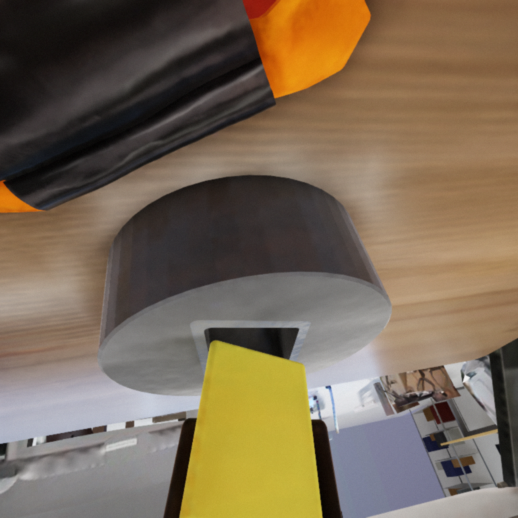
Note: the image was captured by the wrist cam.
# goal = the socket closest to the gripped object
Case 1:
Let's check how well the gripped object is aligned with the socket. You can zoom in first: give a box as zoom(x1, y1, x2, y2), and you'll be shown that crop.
zoom(120, 198, 440, 518)
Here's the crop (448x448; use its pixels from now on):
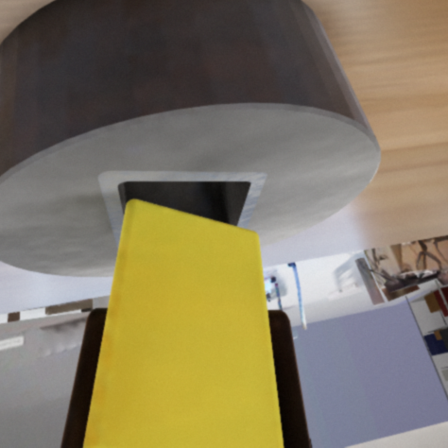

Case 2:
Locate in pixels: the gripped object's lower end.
(193,272)

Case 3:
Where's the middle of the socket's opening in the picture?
(186,217)

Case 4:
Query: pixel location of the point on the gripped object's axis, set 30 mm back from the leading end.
(190,432)

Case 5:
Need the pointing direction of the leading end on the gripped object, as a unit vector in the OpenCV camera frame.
[0.02, -0.57, 0.82]

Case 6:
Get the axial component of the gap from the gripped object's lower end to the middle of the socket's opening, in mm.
12.6 mm

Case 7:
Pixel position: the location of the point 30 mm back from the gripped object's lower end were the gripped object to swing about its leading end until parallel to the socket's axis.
(222,439)

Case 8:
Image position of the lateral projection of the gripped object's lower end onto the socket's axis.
(195,271)

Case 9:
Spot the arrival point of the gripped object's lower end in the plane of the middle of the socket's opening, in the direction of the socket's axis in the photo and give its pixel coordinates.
(184,217)

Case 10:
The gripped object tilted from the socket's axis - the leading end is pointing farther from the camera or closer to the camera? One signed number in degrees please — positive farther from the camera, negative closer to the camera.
20
